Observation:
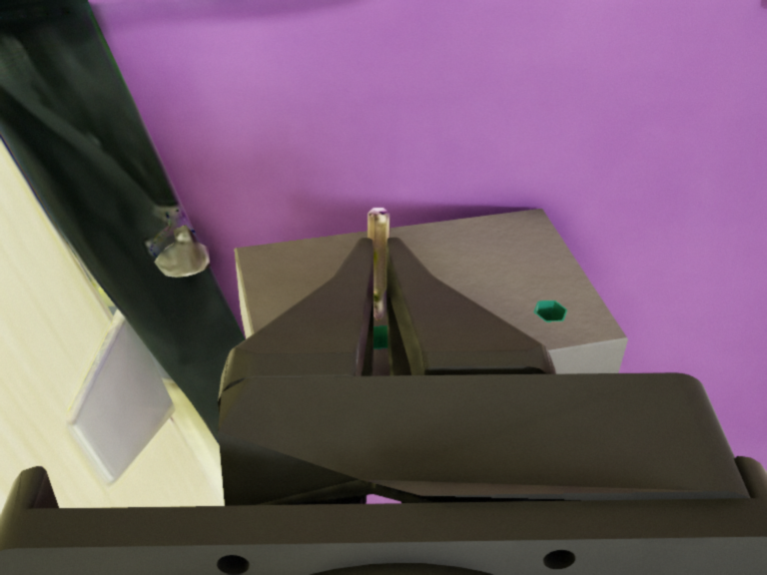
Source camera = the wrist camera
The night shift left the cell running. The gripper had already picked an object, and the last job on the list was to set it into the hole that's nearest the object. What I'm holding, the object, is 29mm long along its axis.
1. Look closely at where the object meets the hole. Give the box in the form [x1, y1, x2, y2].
[320, 220, 490, 390]
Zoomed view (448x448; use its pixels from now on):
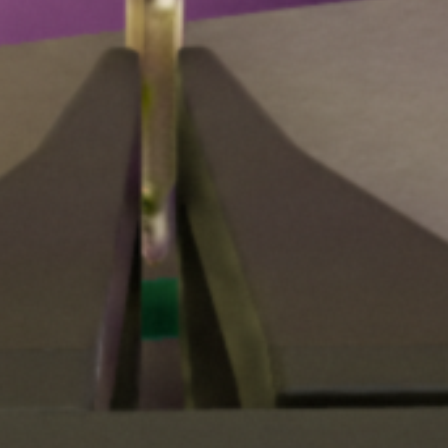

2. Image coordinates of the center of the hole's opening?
(159, 308)

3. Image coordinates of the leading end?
(154, 262)

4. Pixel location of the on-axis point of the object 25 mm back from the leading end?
(155, 23)

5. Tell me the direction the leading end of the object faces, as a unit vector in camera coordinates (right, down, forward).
[-0.01, 0.84, 0.55]

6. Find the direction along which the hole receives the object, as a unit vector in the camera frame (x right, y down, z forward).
[-0.03, 0.76, 0.65]

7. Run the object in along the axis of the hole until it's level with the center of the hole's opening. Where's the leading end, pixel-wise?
(153, 293)

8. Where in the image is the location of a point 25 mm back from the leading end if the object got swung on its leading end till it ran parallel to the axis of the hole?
(161, 44)

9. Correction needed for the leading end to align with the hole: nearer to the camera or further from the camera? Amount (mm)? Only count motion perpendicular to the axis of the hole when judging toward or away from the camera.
nearer, 2 mm

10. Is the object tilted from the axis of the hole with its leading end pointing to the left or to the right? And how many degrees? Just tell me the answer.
right, 1.4 degrees

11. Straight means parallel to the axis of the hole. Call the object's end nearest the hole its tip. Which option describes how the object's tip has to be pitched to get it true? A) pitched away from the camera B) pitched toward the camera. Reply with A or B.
A

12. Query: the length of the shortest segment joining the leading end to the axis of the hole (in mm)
2 mm
